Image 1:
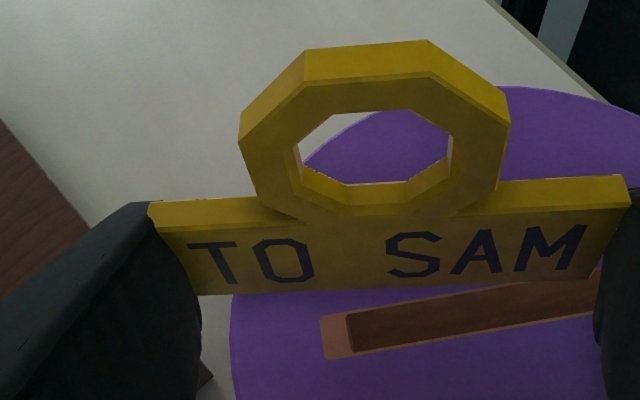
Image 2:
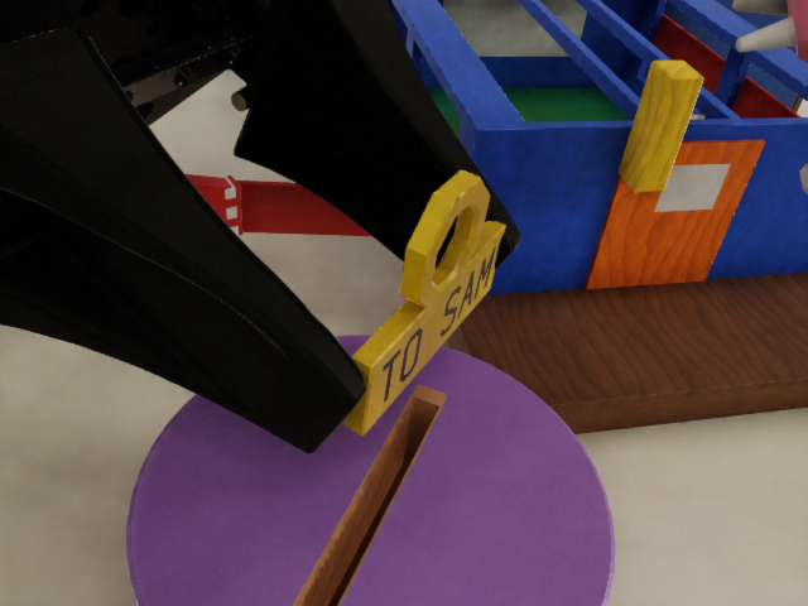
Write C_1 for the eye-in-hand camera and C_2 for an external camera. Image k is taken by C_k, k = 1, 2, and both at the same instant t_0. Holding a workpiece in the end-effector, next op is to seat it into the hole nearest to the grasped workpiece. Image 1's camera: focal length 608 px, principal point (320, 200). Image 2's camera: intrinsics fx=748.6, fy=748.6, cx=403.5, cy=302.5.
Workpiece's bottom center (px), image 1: (382, 275)
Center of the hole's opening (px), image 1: (514, 304)
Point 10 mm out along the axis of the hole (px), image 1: (525, 277)
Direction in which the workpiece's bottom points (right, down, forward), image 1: [0.12, 0.55, 0.83]
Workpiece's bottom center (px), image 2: (425, 350)
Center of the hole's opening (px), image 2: (377, 492)
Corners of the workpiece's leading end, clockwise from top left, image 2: (474, 282), (490, 289), (362, 438), (343, 427)
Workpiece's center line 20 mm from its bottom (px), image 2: (441, 268)
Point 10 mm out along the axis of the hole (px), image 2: (380, 459)
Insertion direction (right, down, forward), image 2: [-0.09, 0.77, 0.64]
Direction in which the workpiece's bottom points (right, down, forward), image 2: [-0.12, 0.76, 0.64]
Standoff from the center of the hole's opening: 20 mm
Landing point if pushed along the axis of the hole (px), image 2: (415, 419)
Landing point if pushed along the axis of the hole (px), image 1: (385, 328)

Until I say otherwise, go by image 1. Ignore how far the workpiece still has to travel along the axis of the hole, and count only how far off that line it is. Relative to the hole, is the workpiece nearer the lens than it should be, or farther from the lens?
Nearer

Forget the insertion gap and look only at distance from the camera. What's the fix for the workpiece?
Move it away from the camera.

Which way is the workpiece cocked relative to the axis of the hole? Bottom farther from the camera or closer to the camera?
Closer

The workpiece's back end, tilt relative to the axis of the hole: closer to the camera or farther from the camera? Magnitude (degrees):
1.8 degrees farther

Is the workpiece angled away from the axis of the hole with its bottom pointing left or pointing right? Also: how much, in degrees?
0.9 degrees right

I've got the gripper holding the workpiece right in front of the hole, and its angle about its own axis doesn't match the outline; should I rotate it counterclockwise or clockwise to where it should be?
Rotate it 8.4° counterclockwise.

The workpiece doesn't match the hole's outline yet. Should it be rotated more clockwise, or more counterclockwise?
It should be rotated more counterclockwise.

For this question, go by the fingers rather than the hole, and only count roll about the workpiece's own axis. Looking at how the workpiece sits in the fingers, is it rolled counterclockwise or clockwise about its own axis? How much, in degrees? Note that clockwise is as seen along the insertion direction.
0.5 degrees counterclockwise
